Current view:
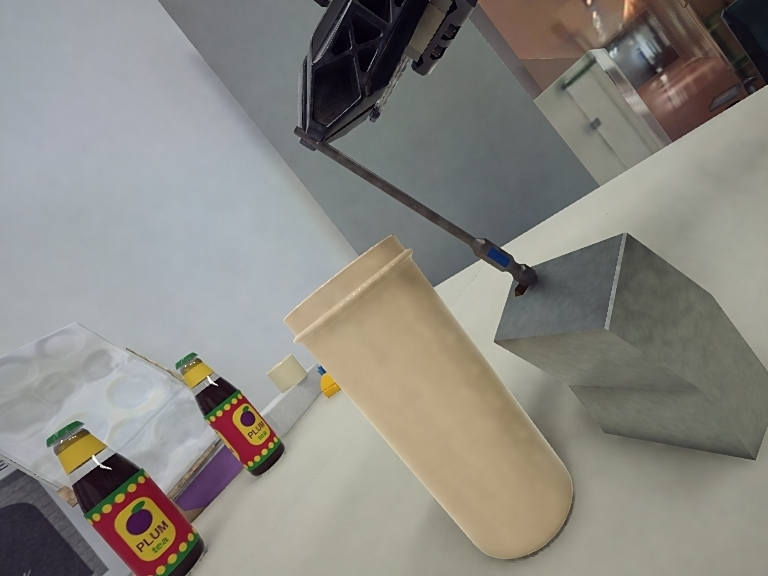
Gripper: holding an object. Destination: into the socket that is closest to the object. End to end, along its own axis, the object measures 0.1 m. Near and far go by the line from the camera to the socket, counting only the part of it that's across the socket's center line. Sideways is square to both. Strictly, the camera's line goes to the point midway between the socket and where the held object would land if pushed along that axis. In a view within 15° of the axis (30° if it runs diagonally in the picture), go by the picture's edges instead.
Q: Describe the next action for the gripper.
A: Move the object 4.9 mm down in the image and 3.3 mm away from the camera. Then push it straight in.
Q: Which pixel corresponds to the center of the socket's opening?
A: (521, 288)
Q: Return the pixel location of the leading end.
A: (531, 279)
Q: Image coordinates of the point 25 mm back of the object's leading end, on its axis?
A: (479, 246)
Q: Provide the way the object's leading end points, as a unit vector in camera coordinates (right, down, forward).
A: [0.85, 0.48, 0.21]
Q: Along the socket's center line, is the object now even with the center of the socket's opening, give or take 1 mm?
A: yes
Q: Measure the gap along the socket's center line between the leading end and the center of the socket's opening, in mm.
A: 0.5
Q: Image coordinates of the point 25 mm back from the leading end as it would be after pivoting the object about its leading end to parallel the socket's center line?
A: (479, 246)
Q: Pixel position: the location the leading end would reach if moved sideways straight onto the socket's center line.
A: (520, 287)
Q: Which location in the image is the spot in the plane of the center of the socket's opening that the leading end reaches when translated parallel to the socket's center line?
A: (532, 280)
